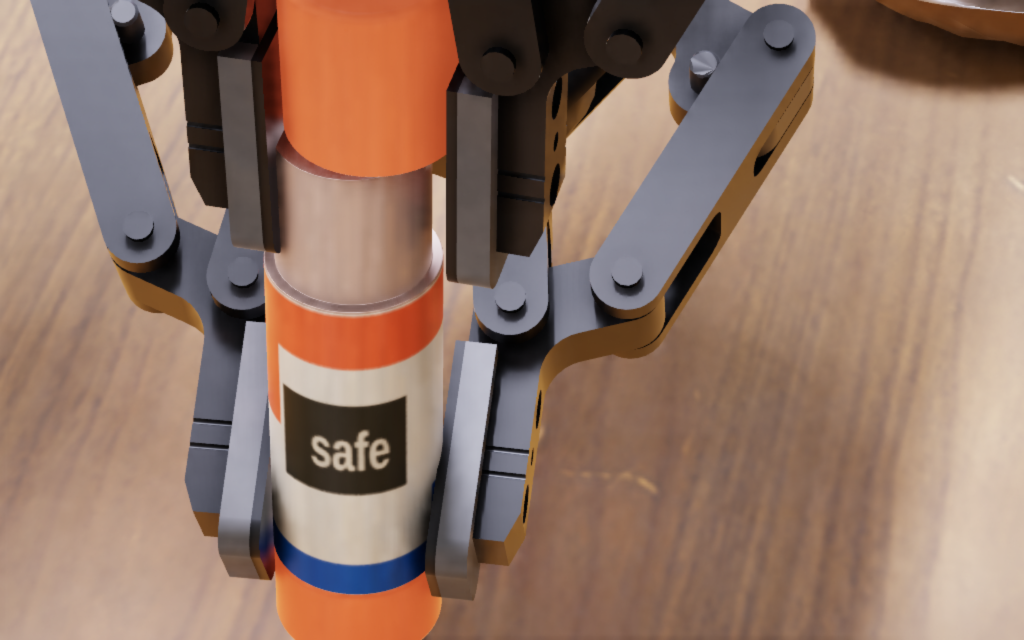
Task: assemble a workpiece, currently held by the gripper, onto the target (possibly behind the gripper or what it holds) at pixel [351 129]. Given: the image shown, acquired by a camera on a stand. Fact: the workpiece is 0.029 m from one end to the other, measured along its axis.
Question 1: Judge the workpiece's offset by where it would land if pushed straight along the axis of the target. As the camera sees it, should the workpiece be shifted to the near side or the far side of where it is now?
the far side
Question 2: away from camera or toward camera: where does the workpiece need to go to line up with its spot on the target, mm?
away from camera, 1.1 mm
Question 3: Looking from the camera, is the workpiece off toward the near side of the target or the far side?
Near side
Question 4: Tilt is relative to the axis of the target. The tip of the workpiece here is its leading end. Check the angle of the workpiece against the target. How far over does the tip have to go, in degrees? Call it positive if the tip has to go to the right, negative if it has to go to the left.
-2°
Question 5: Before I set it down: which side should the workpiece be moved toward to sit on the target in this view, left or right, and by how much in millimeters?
Left, 3.6 millimeters
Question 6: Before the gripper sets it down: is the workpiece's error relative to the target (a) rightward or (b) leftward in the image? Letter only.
a
